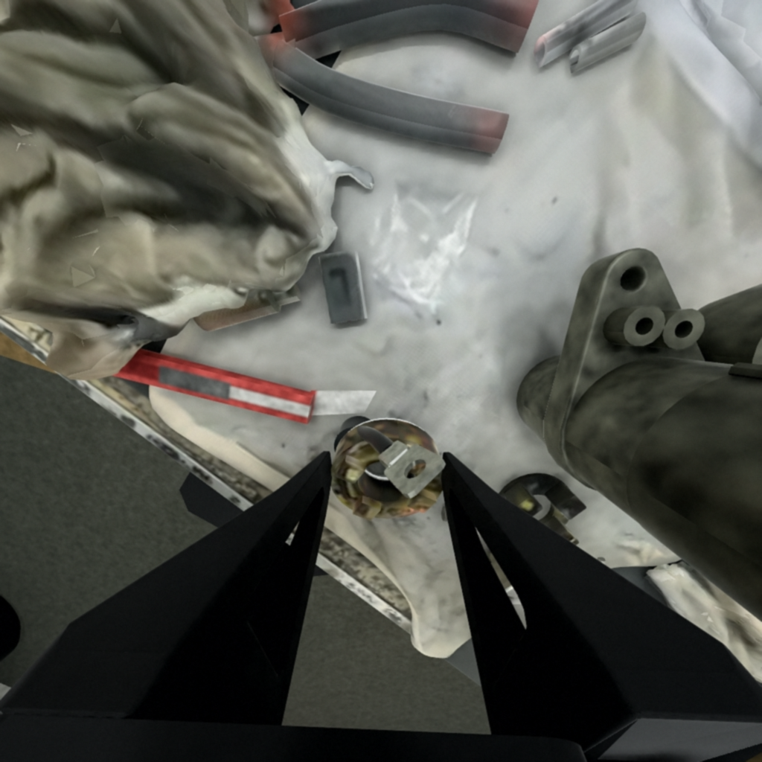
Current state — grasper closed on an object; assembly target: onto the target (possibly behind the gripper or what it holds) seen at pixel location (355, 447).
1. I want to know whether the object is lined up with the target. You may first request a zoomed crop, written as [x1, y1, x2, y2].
[260, 370, 510, 620]
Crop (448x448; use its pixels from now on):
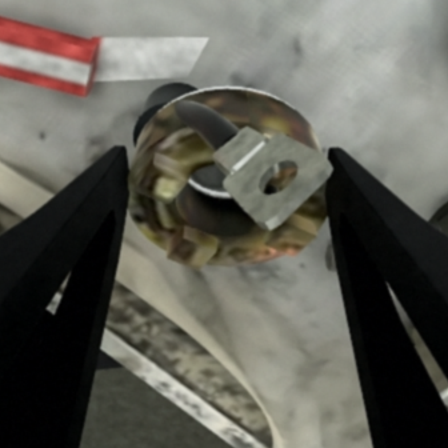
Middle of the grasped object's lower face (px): (227,158)
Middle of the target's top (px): (172,138)
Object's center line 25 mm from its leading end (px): (228,236)
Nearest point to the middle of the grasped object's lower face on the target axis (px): (165,165)
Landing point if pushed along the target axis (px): (227,132)

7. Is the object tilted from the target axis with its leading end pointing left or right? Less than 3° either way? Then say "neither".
neither

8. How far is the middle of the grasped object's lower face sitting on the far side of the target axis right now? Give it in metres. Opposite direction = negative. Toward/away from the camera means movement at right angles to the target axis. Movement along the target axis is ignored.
-0.004

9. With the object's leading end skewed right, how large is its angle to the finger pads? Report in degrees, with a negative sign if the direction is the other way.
-0.6

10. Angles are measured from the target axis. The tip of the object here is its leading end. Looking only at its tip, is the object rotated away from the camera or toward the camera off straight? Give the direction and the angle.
Toward the camera, 12.9°

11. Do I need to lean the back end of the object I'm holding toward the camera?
Yes.
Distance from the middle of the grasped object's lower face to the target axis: 0.018 m
